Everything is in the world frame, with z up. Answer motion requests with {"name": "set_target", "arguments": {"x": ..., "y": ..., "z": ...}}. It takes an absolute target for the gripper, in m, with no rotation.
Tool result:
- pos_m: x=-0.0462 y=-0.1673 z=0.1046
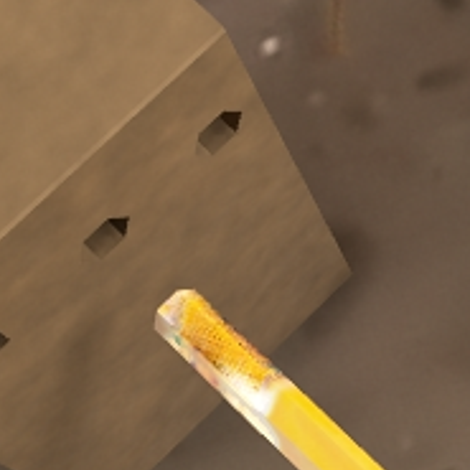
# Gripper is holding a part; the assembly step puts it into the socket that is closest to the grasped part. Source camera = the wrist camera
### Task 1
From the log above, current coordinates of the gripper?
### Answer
x=-0.0462 y=-0.1673 z=0.1046
